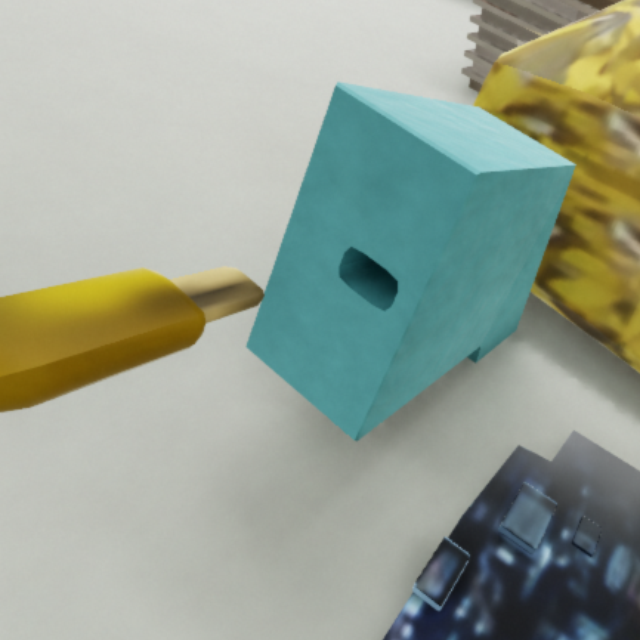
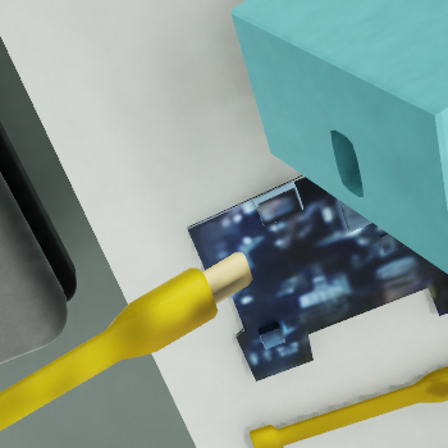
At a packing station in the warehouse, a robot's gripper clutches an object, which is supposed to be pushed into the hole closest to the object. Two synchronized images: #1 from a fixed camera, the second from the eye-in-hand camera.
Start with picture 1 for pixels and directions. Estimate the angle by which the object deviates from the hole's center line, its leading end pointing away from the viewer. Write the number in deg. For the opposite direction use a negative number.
-1
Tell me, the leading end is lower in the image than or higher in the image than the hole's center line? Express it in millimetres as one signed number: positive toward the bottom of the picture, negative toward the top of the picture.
-4.1
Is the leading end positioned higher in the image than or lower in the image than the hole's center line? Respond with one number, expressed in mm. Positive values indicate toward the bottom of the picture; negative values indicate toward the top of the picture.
-4.1
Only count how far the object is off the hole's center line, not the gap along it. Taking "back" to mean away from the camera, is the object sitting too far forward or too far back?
too far forward
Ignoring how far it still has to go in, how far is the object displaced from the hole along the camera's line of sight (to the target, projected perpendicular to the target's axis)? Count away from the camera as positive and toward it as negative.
-6.0 mm
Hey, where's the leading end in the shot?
(248,284)
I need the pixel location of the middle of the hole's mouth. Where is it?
(367,278)
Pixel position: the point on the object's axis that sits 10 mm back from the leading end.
(140,315)
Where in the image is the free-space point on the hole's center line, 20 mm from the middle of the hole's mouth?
(246,321)
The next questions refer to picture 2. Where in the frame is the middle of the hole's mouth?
(347,164)
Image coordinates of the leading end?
(247,266)
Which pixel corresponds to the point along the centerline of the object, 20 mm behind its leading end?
(135,332)
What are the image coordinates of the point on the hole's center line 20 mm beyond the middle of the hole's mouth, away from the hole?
(237,232)
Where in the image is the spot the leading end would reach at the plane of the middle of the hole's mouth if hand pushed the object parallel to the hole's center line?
(375,186)
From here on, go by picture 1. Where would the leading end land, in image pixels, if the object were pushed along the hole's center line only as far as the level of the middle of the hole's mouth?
(388,245)
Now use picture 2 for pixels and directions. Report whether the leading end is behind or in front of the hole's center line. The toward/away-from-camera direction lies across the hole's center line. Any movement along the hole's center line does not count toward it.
In front
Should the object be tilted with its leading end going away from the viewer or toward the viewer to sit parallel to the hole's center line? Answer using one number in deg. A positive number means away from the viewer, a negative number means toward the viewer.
1
